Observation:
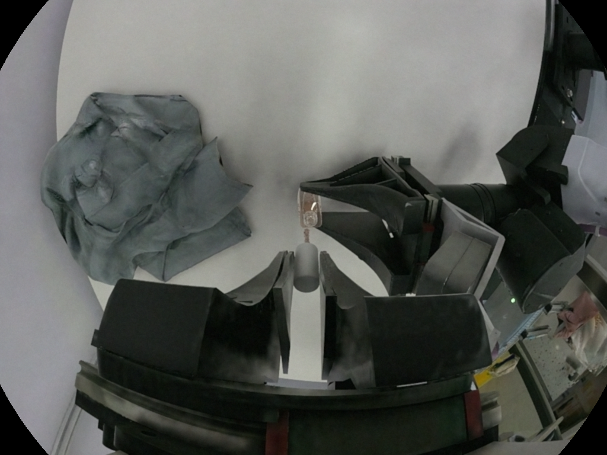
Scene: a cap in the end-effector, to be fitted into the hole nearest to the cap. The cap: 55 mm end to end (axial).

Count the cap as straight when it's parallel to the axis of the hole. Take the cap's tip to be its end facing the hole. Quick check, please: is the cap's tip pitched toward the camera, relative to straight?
Yes
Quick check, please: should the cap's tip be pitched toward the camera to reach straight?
No
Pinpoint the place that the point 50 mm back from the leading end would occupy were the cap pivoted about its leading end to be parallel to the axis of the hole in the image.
x=306, y=275
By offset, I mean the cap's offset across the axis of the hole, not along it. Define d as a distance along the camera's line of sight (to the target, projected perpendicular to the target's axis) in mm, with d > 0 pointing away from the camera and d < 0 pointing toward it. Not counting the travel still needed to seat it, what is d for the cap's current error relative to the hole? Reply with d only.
-4.1
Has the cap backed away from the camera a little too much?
No
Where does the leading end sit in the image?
x=306, y=230
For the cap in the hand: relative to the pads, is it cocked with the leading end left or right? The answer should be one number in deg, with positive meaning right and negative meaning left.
-1
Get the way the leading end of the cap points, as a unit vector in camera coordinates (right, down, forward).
[0.02, -0.55, 0.84]
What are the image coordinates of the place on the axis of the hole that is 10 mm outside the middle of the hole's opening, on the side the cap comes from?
x=310, y=227
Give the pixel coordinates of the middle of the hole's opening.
x=310, y=221
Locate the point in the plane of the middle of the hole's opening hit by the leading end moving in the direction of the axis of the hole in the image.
x=306, y=217
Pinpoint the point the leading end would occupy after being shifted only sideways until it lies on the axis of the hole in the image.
x=310, y=234
